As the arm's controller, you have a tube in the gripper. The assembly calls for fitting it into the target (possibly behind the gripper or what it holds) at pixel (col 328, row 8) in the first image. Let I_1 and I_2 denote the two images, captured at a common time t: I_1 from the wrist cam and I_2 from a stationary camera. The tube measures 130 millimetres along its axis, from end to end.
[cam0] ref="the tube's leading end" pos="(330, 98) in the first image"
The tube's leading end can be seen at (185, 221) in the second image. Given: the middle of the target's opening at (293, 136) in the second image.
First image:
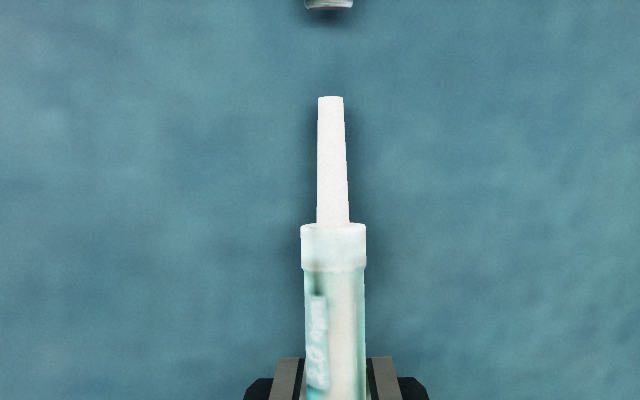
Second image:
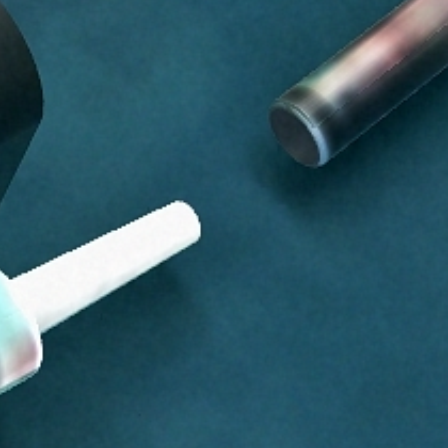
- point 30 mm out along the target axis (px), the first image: (329, 137)
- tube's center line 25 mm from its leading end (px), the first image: (332, 201)
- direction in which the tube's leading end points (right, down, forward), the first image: [-0.02, -1.00, -0.05]
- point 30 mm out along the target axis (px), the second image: (131, 263)
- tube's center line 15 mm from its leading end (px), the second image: (100, 267)
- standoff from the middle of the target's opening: 20 mm
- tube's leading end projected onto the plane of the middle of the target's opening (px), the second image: (294, 136)
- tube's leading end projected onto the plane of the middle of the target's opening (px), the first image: (329, 8)

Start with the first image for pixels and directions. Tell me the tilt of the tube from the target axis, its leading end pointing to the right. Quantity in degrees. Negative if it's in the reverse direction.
-0.5

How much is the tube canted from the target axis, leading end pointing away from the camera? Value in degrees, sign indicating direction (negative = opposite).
14.3

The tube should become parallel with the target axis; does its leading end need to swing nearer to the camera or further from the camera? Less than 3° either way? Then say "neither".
nearer
